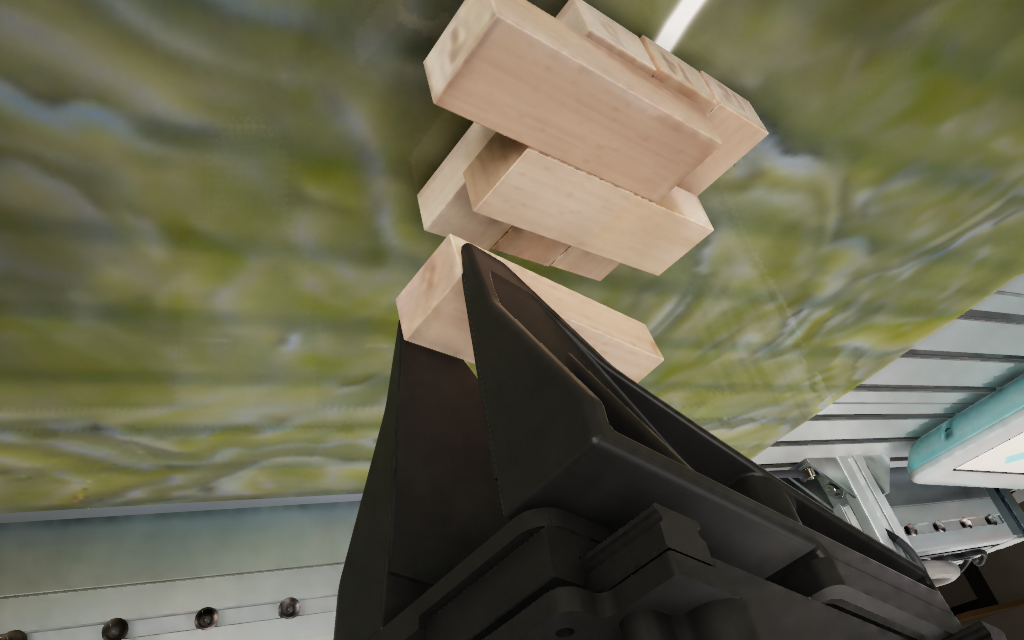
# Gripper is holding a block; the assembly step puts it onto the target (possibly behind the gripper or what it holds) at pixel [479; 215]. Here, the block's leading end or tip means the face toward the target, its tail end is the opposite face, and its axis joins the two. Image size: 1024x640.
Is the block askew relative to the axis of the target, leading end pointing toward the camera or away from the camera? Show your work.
If it were straight, the block would be seen about 57° from end-on
It's seen about 48° from end-on
Its tail end leans 57 - 48 = 9° toward the camera, so its leading end points away from the camera
Final answer: Away

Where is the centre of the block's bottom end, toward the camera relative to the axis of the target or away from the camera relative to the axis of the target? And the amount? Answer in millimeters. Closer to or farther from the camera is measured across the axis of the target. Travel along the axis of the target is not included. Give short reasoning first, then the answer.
Leading end at [531, 312], target at [479, 215]
Gap along the axis ≈ 32.8 mm
Pushed straight on, it lands at [505, 225]
Its miss has a component of 16.2 px away from the camera
Scale that way ≈ 2.2 px/mm
Offset = 16.2 / 2.2 = 7.4 mm
Final answer: Away, 7.4 mm

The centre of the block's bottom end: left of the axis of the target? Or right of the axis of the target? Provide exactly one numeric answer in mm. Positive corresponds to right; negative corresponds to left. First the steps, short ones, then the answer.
Leading end at [531, 312], target at [479, 215]
Gap along the axis ≈ 32.8 mm
Pushed straight on, it lands at [505, 225]
Its miss has a component of 22.3 px right
Scale that way ≈ 3.34 px/mm
Offset = 22.3 / 3.34 = 6.7 mm
Final answer: 6.7

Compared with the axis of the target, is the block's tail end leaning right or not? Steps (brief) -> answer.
Leading end at [531, 312]
10 mm back along its center line: [541, 338]
If it were straight, that would be at [539, 342]
The difference has a component of 2.5 px right
At about 3.71 px/mm, that's 2.5 / 3.71 = 0.7 mm
Its tail end leans asin(0.7 / 10) = 4° that way, so its leading end points left
Final answer: Yes

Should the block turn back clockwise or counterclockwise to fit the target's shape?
counterclockwise

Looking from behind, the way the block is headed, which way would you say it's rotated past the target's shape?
Clockwise.
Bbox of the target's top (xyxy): [422, 173, 537, 252]
